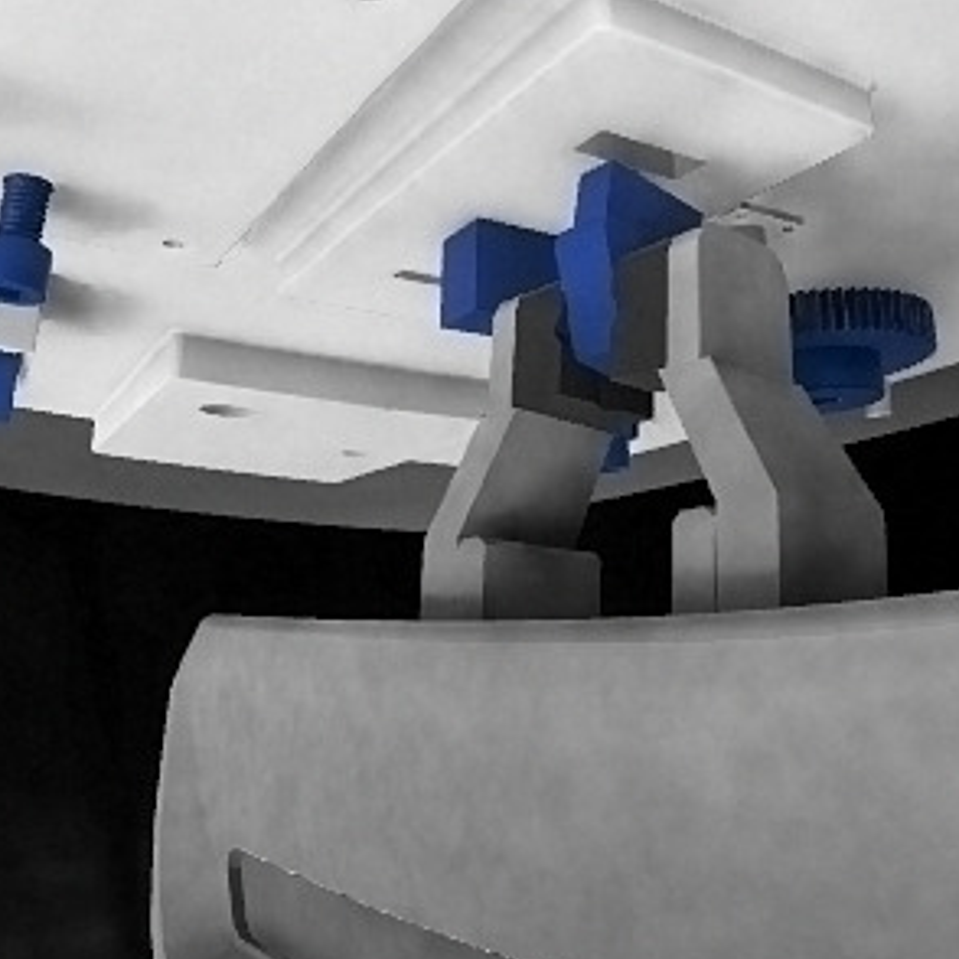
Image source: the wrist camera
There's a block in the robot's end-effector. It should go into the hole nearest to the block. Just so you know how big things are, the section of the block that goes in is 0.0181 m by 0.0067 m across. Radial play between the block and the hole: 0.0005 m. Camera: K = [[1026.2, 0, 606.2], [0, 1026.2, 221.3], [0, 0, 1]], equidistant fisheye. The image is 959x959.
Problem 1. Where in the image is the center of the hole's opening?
x=641, y=157
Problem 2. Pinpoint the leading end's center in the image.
x=642, y=194
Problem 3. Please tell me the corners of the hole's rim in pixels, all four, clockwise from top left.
x=571, y=151, x=602, y=130, x=708, y=163, x=676, y=181
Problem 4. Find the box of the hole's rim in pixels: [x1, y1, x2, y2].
[571, 130, 708, 181]
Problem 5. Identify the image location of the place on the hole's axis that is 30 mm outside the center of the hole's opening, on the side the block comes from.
x=650, y=356
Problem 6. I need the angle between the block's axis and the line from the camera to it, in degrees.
59 deg
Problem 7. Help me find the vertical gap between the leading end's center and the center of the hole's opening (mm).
7.6 mm
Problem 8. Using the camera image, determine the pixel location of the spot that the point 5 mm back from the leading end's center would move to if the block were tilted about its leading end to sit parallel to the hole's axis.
x=644, y=227
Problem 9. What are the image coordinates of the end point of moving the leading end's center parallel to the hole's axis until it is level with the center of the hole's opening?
x=640, y=146
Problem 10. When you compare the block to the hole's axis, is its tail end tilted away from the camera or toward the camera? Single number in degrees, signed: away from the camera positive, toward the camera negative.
-8
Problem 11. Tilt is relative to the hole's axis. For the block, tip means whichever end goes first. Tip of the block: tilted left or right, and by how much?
Right by 7°
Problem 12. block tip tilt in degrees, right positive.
7
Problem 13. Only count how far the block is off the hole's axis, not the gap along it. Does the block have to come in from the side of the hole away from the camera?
No
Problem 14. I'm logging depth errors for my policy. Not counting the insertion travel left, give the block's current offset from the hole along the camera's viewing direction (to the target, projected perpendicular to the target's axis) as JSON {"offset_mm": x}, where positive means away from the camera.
{"offset_mm": -3.6}
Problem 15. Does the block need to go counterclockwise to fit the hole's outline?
Yes
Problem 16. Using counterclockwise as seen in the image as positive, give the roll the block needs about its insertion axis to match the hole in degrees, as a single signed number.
7
